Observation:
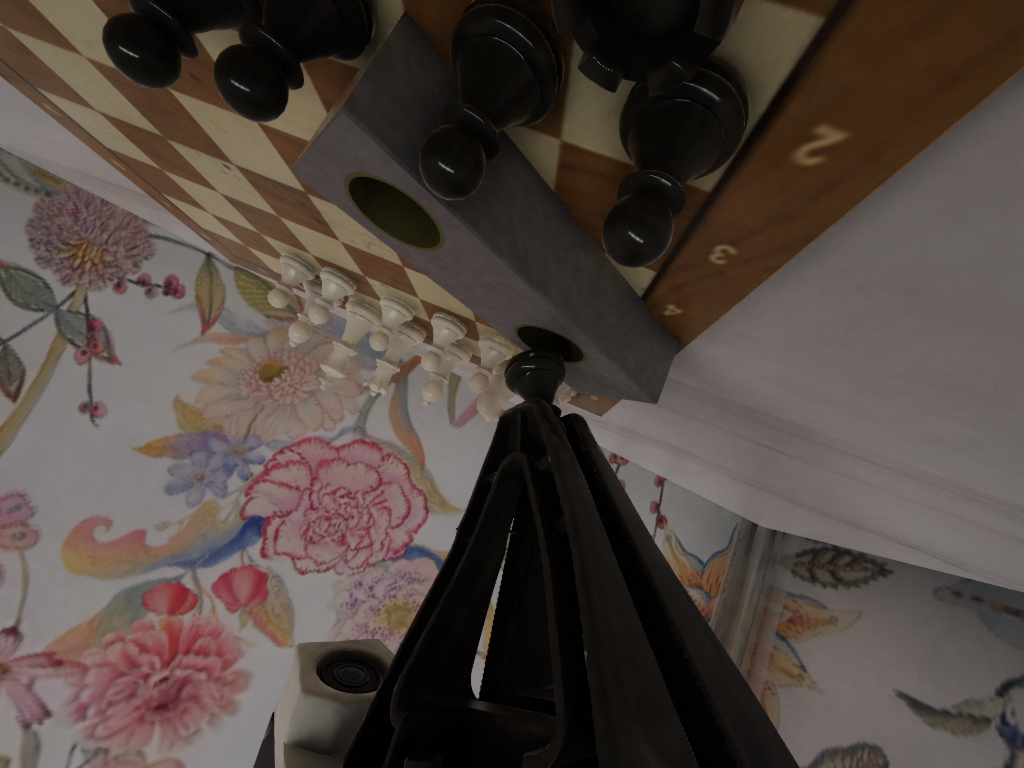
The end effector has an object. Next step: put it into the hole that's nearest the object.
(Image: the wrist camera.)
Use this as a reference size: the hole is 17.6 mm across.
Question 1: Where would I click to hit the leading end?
(533, 366)

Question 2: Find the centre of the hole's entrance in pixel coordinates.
(549, 345)

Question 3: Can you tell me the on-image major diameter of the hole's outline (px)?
71

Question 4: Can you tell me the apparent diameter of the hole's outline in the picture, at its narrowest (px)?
24

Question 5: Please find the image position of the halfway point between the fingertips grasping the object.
(538, 412)

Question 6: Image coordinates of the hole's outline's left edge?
(517, 331)

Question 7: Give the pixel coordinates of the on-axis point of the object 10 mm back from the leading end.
(540, 398)

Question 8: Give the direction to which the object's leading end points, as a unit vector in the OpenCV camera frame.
[-0.14, -0.82, 0.56]

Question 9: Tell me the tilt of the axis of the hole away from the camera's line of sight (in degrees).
70

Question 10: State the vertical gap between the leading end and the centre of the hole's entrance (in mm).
4.9

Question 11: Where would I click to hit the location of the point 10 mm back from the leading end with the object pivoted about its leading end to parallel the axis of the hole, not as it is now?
(518, 401)

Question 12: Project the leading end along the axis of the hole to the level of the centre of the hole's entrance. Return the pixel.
(540, 350)

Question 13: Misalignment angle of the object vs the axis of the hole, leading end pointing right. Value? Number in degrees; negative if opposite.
-29

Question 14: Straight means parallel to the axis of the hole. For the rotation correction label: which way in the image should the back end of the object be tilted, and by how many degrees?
Left, 29°

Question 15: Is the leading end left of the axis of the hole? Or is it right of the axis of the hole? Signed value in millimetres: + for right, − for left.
-1.6

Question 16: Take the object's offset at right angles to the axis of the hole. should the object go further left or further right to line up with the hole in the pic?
further right

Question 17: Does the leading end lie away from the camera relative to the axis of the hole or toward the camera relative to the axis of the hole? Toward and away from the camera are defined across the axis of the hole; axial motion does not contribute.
away

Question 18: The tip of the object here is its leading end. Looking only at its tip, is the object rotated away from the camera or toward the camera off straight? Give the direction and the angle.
Away from the camera, 25°

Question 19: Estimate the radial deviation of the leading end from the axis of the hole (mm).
6.9

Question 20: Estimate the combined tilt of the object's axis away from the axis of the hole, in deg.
37
